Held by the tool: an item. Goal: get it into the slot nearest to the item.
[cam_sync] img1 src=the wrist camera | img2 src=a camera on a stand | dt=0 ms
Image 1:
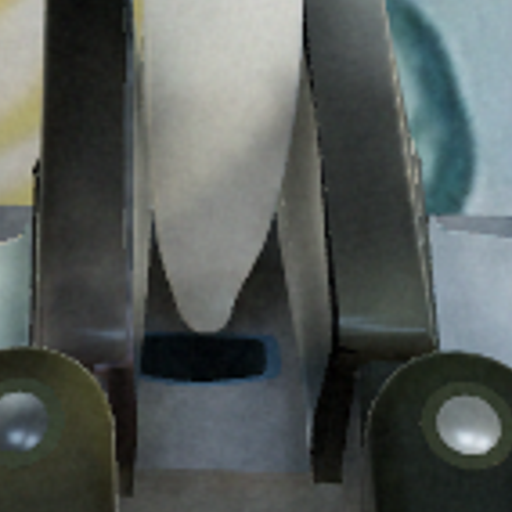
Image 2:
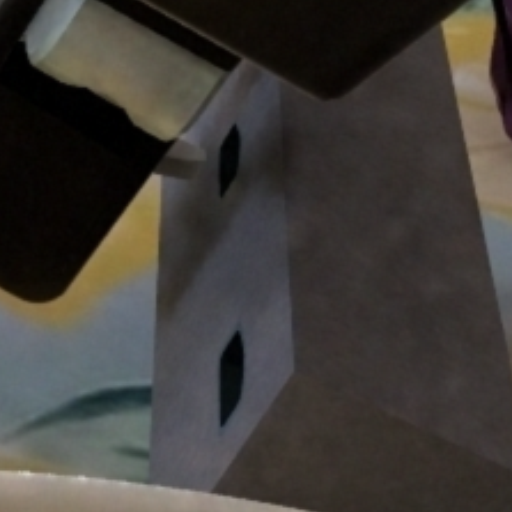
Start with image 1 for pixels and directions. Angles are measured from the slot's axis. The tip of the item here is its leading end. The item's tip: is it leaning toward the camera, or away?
toward

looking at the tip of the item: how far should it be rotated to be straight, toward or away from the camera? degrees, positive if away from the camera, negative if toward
+5°

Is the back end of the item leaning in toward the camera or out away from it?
away

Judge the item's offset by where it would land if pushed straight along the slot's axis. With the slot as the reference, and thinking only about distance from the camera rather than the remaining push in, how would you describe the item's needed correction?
Closer to the camera

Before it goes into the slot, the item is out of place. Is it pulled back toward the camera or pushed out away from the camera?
Pushed out

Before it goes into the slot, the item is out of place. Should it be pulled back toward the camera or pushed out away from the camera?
Pulled back
